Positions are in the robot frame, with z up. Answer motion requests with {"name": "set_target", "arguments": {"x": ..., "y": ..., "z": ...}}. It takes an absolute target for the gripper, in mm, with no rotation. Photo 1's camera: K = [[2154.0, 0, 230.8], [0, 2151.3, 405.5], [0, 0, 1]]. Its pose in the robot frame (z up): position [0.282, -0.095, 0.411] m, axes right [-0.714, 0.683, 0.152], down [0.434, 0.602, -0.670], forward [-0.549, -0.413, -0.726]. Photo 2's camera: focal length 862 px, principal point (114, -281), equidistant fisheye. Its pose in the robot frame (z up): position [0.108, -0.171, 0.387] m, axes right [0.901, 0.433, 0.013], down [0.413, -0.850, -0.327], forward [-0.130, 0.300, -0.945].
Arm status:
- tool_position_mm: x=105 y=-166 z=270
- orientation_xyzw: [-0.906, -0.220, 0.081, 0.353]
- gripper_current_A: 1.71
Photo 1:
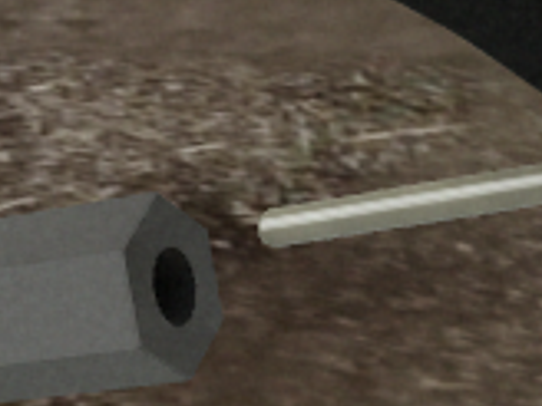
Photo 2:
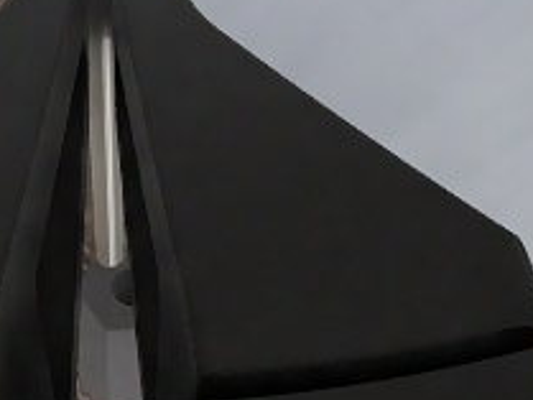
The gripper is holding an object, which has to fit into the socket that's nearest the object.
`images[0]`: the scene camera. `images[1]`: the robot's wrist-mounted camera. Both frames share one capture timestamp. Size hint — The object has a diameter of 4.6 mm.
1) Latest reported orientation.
[-0.906, -0.220, 0.081, 0.353]
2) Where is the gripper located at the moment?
x=105 y=-166 z=270
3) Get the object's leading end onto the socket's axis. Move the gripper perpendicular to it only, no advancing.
{"name": "set_target", "arguments": {"x": 109, "y": -162, "z": 268}}
